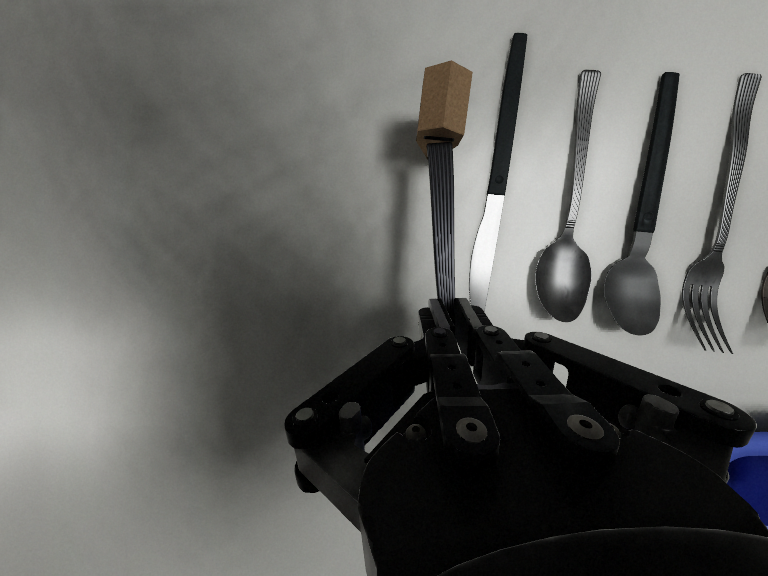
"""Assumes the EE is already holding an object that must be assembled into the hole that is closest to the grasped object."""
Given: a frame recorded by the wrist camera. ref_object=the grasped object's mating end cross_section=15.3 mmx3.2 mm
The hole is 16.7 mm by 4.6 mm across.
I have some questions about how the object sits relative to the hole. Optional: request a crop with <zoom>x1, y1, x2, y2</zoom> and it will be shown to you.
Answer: <zoom>370, 120, 490, 240</zoom>
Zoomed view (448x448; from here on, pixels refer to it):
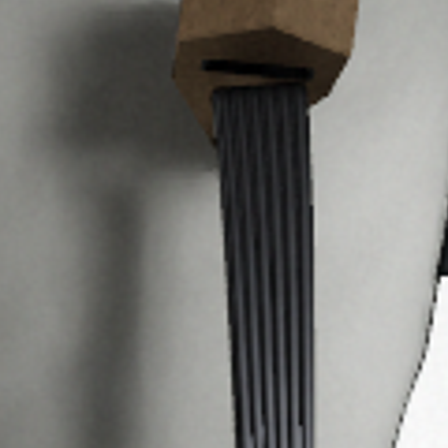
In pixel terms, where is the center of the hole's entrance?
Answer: [257, 69]
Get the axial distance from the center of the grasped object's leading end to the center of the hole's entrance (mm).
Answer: 2 mm
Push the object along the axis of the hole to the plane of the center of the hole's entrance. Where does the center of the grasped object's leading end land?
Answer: [260, 68]
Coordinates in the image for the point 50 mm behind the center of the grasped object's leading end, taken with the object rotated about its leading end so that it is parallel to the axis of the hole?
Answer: [219, 397]
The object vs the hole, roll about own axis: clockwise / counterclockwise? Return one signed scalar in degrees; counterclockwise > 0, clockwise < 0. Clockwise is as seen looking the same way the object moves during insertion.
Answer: 0.8
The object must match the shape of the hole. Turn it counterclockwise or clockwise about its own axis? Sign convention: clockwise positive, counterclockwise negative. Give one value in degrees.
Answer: 0.8
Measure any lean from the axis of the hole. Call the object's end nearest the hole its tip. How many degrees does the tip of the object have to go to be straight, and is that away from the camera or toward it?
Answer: 9.0°, toward the camera
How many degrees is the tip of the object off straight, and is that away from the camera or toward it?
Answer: 9.0°, away from the camera
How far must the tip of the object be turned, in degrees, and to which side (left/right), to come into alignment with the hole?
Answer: 9.2 degrees, right
